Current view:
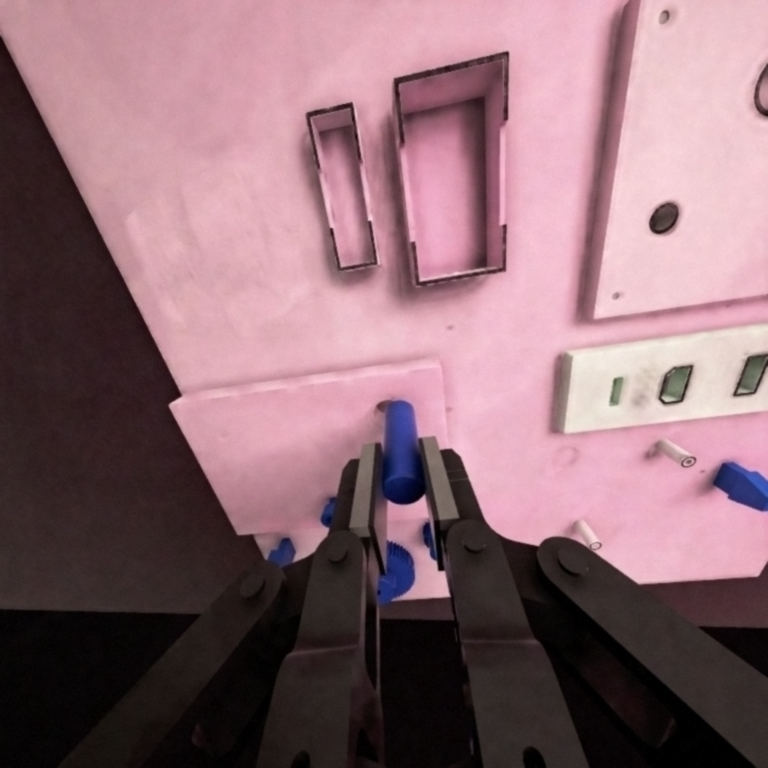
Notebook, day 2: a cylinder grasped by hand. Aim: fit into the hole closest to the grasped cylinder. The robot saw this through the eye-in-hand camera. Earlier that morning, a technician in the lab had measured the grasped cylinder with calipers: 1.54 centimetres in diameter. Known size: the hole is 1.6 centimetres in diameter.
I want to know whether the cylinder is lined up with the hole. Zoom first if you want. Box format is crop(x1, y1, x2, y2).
crop(350, 340, 500, 490)
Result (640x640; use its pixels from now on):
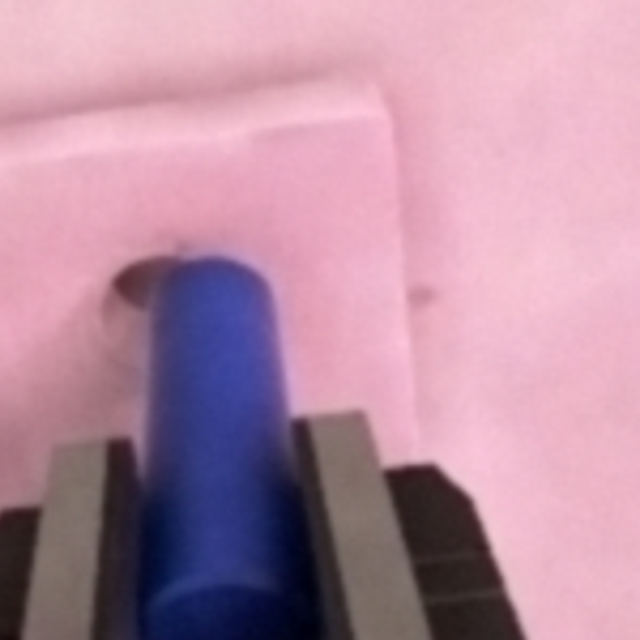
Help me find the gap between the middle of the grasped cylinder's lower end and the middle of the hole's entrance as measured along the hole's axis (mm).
7 mm
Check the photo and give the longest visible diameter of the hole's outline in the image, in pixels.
127 px
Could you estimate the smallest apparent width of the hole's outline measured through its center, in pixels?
111 px
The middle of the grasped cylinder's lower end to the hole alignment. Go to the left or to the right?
Left
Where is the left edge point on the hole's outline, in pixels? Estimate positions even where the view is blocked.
(100, 315)
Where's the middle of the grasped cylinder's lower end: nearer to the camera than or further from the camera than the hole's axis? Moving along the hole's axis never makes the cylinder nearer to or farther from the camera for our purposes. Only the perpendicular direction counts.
Nearer
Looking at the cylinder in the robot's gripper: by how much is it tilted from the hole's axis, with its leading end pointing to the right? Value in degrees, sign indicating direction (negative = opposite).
-0.1
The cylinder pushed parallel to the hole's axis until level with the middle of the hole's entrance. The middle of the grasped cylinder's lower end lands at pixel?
(210, 279)
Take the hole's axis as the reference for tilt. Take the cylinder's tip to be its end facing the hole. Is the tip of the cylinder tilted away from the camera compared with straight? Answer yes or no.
no
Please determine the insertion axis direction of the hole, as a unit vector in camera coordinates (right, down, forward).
[0.03, -0.39, 0.92]
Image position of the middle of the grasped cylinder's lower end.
(211, 308)
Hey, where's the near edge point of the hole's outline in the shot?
(163, 257)
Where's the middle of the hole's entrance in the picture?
(164, 314)
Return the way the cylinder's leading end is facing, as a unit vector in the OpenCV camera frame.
[0.02, -0.47, 0.88]
